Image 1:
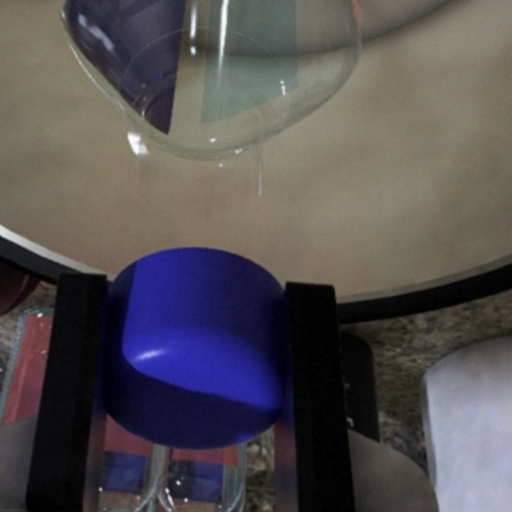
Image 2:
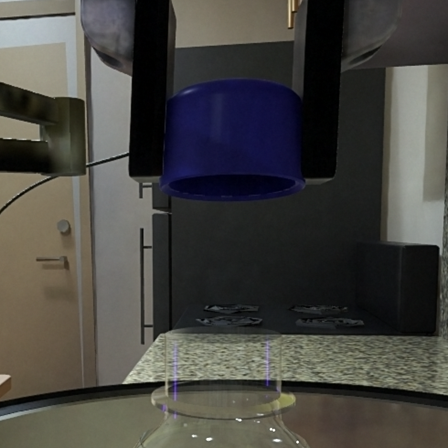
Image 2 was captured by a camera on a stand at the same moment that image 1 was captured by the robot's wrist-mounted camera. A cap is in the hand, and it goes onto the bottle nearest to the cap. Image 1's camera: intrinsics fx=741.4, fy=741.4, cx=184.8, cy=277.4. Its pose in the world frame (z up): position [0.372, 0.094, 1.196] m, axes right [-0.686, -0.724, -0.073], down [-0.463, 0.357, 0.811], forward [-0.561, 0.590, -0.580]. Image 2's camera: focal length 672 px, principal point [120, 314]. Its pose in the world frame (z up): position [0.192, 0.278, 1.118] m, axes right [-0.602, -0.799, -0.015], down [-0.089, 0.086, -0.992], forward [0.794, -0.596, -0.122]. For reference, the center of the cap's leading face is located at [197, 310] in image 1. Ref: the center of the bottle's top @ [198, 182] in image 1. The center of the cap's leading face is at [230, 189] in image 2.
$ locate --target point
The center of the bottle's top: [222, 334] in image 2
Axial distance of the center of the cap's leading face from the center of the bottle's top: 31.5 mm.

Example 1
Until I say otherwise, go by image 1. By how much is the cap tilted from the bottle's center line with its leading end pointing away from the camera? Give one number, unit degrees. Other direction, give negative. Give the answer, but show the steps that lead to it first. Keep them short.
If it were straight, the cap would be seen about 57° from end-on
It's seen about 49° from end-on
Its tail end leans 57 - 49 = 8° towards the camera, so its leading end points away from the camera
Final answer: +8
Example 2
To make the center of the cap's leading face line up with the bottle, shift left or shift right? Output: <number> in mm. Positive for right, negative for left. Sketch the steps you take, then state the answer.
Leading end at [197, 310], bottle at [198, 182]
Gap along the axis ≈ 31.5 mm
Pushed straight on, it lands at [207, 176]
Its miss has a component of 8.6 px right
Scale that way ≈ 5.06 px/mm
Offset = 8.6 / 5.06 = 1.7 mm
Final answer: -1.7
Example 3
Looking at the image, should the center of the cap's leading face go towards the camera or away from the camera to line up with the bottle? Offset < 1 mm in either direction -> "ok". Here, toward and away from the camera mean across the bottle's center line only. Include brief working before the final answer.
Image 1: leading end at [197, 310], bottle at [198, 182]
Image 2: leading end at [230, 189], bottle at [222, 334]
Let g be the gap along the axis, d the offset away from image 1's camera, and s the offset to the right in image 1
s ≈ 1.7 mm
In image 1 it looks 21.8 mm out along the axis: 0.73 g + 0.68 d - 0.01 s = 21.8
In image 2 it looks 31.4 mm out along the axis: 0.99 g - 0.15 d = 31.4
Solving: g = 31.5 mm, d = -1.7 mm
Final answer: away
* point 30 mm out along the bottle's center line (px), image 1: [187, 308]
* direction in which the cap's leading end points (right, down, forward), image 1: [0.06, -0.73, 0.68]
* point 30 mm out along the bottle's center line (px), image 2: [223, 196]
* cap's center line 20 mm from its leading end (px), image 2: [232, 97]
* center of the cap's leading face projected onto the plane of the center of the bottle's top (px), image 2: [230, 332]
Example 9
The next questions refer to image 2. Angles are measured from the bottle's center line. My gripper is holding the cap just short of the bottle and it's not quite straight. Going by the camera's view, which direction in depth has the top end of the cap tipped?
Away from the camera
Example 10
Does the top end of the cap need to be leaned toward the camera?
Yes
